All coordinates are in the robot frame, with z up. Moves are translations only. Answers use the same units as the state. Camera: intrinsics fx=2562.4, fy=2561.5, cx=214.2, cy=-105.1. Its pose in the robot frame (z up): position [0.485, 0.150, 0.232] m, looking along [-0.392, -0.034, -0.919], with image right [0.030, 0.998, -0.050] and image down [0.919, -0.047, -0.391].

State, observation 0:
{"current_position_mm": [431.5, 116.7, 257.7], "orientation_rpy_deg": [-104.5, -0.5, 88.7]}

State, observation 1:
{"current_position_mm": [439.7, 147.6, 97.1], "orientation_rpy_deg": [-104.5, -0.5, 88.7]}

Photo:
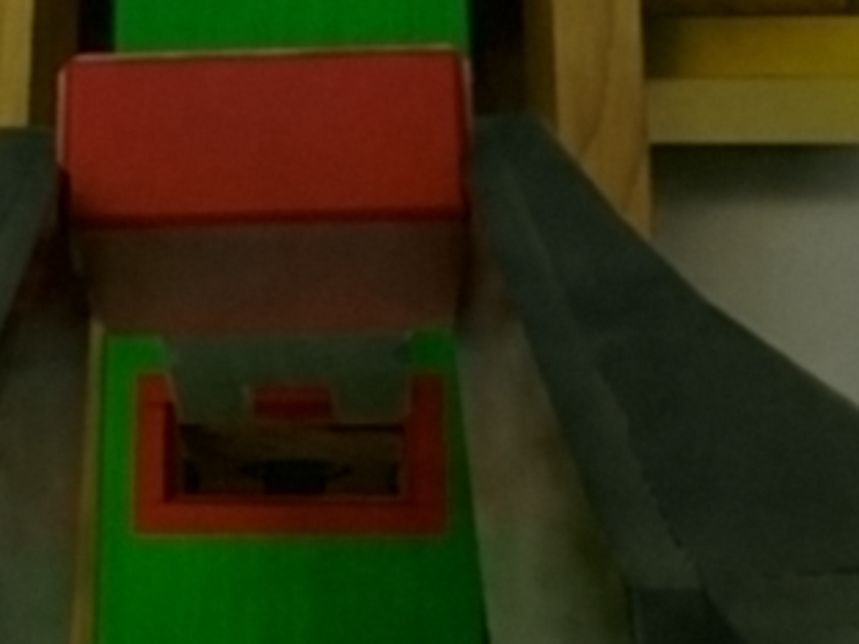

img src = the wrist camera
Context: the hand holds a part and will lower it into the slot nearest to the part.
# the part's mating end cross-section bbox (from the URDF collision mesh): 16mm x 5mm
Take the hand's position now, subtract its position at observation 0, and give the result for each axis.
[8.2, 30.9, -160.6]

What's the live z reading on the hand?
97.1

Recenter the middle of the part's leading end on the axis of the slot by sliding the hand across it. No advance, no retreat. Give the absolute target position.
[442.1, 147.0, 97.1]

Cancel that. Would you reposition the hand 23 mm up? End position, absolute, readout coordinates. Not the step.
[439.7, 147.6, 120.1]
